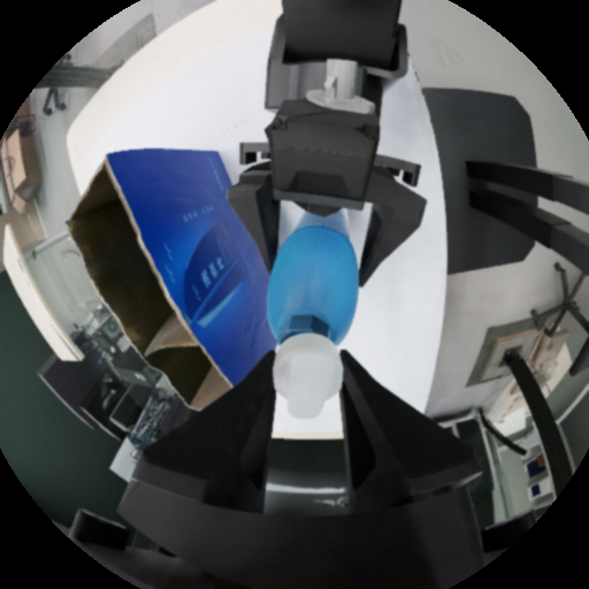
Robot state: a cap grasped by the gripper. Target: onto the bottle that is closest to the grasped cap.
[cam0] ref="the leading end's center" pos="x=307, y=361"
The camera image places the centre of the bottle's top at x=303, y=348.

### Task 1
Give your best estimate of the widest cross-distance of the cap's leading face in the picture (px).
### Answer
65 px

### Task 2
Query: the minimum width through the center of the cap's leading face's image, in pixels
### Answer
53 px

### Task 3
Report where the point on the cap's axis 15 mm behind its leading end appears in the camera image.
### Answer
x=308, y=380

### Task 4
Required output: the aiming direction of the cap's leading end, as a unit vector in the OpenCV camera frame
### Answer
[0.04, -0.31, 0.95]

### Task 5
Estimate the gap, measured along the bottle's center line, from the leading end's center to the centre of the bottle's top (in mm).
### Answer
4.9 mm

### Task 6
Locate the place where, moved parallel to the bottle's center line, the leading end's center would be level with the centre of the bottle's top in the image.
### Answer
x=308, y=354

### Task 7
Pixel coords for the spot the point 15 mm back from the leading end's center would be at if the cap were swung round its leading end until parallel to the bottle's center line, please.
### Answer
x=303, y=386

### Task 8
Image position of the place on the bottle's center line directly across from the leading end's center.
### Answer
x=302, y=355

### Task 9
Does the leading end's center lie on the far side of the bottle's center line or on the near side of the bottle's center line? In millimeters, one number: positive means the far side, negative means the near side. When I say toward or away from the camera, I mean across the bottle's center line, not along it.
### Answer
+3.6

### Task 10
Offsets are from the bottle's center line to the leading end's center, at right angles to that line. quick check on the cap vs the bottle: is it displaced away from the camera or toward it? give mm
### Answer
away from the camera, 3.6 mm

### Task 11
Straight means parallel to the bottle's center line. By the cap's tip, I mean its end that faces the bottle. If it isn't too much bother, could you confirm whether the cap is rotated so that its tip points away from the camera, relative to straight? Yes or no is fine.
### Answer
Yes

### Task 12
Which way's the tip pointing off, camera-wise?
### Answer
Away from the camera.

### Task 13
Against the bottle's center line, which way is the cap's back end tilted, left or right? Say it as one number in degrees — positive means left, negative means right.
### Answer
-5

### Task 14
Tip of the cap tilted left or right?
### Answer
Left

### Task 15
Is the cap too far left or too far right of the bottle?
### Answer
right

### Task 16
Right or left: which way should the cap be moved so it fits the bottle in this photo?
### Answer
left
